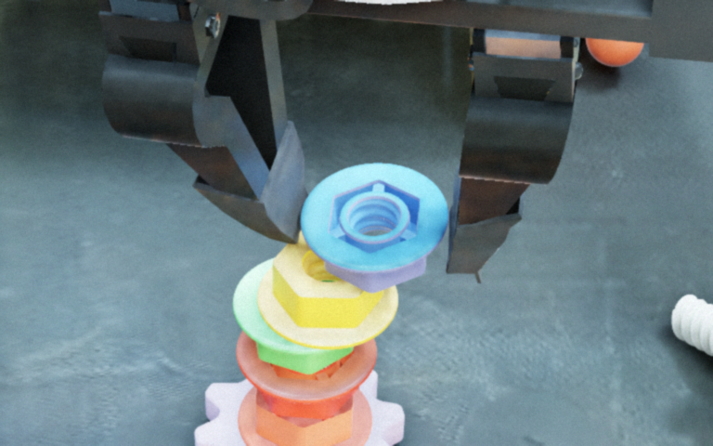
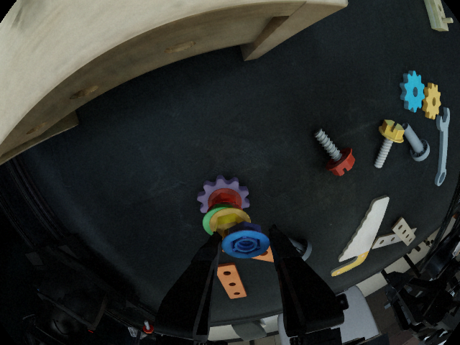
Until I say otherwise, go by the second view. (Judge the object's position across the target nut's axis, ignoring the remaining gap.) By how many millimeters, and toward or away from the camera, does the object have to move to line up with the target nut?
2.9 mm away from the camera.
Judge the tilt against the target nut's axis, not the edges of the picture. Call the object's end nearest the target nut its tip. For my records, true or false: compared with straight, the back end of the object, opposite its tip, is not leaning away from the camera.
False
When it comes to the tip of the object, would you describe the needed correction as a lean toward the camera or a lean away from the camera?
Away
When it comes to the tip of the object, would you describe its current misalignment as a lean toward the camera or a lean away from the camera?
Toward
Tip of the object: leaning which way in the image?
Right
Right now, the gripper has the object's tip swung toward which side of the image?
Right
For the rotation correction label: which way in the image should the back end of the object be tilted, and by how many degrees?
Right, 4°
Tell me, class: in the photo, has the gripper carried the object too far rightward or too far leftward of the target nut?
It has carried it too far rightward.
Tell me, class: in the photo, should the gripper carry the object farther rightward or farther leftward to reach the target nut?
It should carry it farther leftward.
